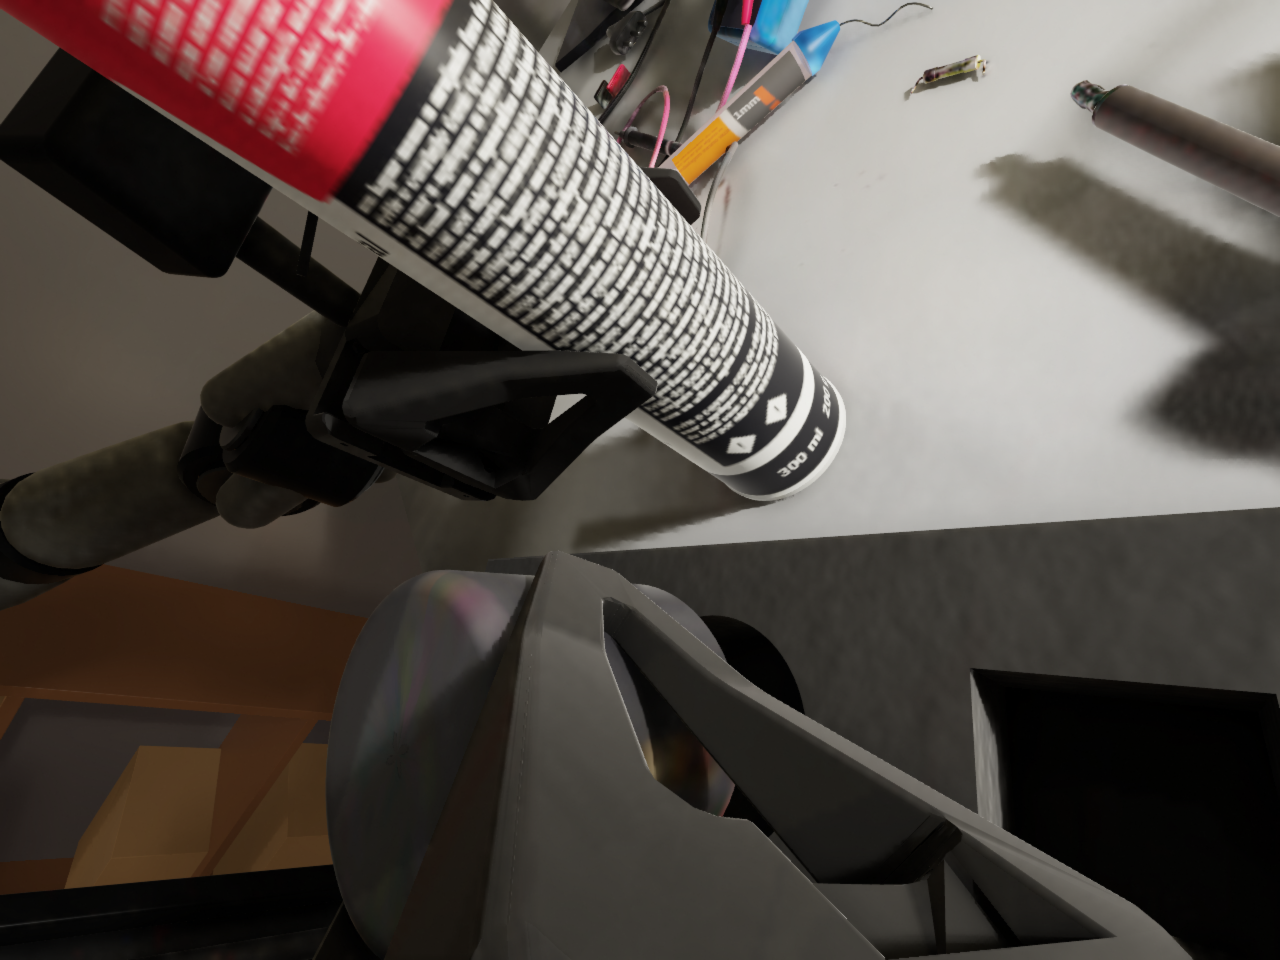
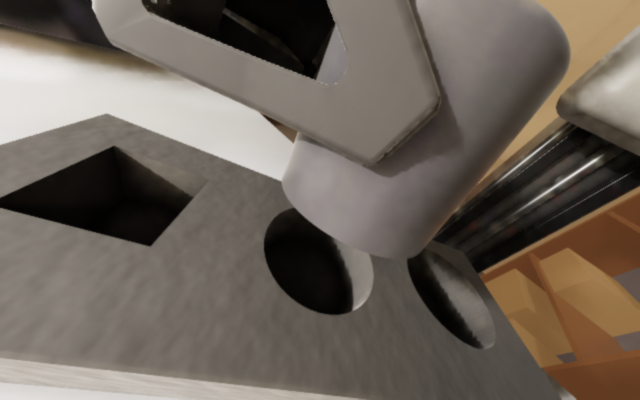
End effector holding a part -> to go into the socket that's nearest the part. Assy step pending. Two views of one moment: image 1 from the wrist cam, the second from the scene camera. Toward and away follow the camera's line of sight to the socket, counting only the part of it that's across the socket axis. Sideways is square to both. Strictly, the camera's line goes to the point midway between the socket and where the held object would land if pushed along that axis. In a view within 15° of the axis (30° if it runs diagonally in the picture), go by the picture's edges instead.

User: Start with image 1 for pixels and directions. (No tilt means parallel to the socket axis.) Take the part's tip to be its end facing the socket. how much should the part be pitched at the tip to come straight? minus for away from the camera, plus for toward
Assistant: +2°
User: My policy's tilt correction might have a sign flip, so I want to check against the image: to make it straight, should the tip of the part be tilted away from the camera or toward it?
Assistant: The tip should be tilted toward the camera.
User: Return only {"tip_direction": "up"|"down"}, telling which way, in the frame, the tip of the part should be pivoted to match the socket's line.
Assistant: {"tip_direction": "down"}
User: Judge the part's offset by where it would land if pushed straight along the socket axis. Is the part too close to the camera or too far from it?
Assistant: Too close
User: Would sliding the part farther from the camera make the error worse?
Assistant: No
